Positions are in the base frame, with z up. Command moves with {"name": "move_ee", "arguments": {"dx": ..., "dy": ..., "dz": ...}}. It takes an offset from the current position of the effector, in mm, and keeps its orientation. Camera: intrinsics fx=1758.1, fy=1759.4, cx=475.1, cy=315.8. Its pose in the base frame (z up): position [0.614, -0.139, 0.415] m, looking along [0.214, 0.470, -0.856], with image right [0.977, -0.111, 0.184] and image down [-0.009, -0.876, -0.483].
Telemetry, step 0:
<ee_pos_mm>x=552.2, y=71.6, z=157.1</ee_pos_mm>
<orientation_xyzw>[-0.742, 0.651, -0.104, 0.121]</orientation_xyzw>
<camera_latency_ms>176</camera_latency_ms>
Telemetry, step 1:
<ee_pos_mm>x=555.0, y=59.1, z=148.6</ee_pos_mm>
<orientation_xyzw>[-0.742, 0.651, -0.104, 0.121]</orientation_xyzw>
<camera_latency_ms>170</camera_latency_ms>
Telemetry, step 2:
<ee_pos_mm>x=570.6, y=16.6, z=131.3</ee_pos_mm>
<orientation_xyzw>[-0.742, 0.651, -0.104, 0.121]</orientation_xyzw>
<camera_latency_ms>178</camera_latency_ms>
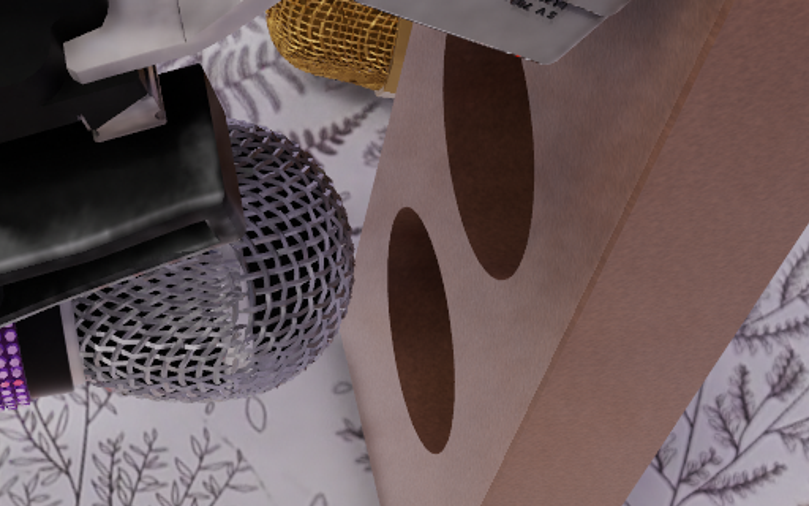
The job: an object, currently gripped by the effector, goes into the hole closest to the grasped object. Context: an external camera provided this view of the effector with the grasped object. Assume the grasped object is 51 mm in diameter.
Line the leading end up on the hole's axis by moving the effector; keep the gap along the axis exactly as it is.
{"name": "move_ee", "arguments": {"dx": -1.5, "dy": 11.8, "dz": 13.7}}
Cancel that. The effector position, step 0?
x=552.2, y=71.6, z=157.1
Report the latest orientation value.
[-0.742, 0.651, -0.104, 0.121]
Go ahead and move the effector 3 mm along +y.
{"name": "move_ee", "arguments": {"dx": 0.0, "dy": 3.0, "dz": 0.0}}
